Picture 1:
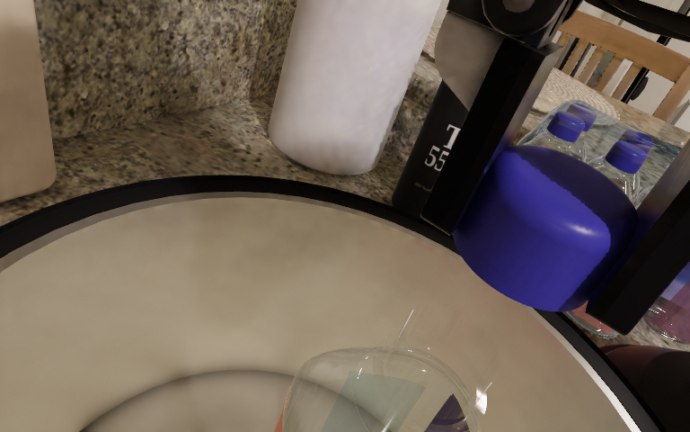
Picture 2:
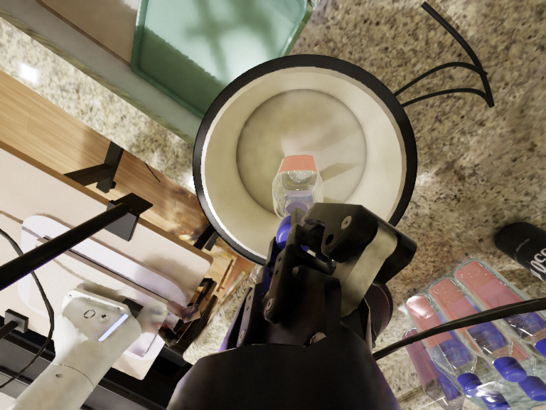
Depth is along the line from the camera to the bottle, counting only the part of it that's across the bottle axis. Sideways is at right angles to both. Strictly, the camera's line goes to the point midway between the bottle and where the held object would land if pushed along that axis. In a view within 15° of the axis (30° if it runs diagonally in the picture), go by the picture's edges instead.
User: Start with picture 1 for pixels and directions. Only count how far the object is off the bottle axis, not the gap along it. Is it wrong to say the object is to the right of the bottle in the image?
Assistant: No
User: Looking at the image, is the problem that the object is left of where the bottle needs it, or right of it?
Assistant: It's right of it.
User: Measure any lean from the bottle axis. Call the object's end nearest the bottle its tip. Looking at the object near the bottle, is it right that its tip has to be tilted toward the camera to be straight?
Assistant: Yes
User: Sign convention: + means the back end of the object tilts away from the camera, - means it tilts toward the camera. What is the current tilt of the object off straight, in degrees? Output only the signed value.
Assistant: -5
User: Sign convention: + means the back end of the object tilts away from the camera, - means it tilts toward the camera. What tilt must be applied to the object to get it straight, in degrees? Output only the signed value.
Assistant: +5
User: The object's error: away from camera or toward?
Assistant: Away from the camera.
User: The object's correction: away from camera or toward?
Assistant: Toward the camera.
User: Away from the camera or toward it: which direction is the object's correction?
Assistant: Toward the camera.
